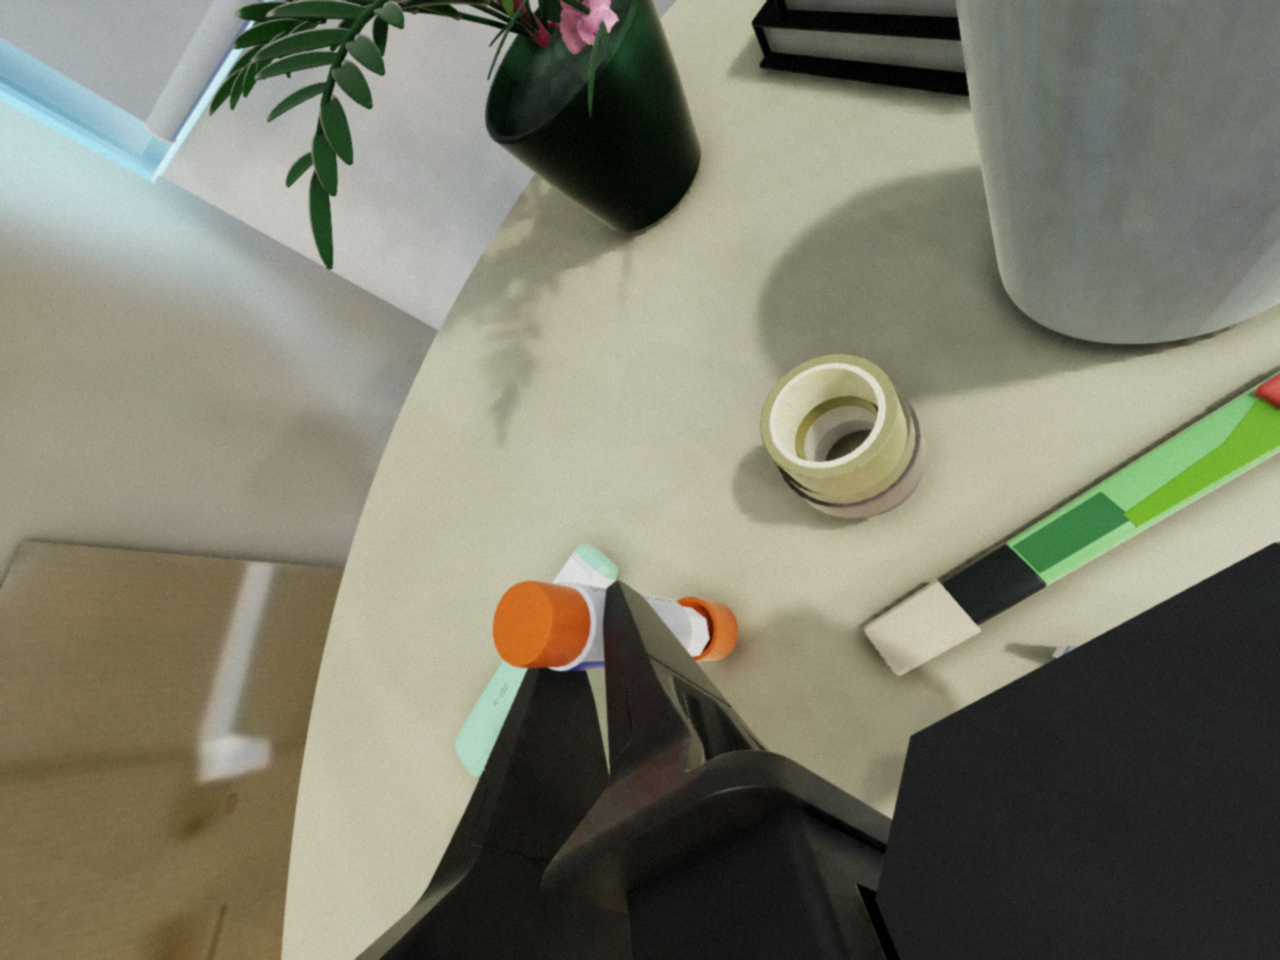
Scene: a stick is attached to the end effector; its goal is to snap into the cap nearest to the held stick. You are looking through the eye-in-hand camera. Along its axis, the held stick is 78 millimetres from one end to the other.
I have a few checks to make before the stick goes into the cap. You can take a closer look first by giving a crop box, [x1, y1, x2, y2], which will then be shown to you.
[620, 580, 740, 700]
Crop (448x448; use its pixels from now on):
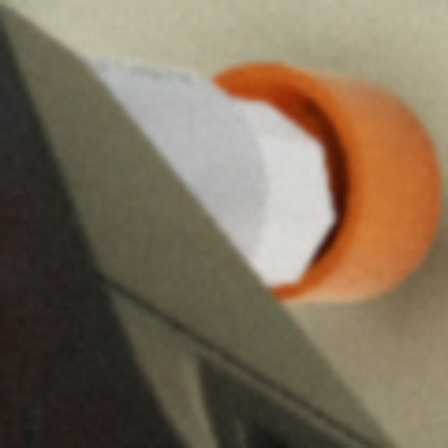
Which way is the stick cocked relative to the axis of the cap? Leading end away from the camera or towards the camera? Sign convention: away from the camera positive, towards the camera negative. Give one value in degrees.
1
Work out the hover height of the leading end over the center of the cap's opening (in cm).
0.25
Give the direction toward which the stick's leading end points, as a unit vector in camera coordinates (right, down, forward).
[0.54, 0.27, 0.80]
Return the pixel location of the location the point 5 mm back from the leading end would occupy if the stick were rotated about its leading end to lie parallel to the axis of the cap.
(224, 195)
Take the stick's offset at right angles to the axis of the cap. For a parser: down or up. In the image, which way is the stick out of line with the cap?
down
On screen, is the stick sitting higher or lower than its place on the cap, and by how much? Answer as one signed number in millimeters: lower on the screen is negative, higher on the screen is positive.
-1.5 mm
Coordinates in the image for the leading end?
(250, 197)
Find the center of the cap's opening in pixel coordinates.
(259, 180)
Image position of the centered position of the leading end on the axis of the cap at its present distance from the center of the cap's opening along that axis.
(246, 179)
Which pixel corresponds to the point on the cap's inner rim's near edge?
(350, 186)
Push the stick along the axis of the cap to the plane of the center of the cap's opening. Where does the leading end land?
(263, 197)
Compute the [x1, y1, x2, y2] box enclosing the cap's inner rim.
[175, 80, 349, 284]
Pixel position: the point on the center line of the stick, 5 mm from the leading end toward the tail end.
(224, 195)
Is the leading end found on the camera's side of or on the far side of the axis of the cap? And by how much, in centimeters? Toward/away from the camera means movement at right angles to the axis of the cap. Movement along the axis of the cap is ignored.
0.05 cm to the camera's side
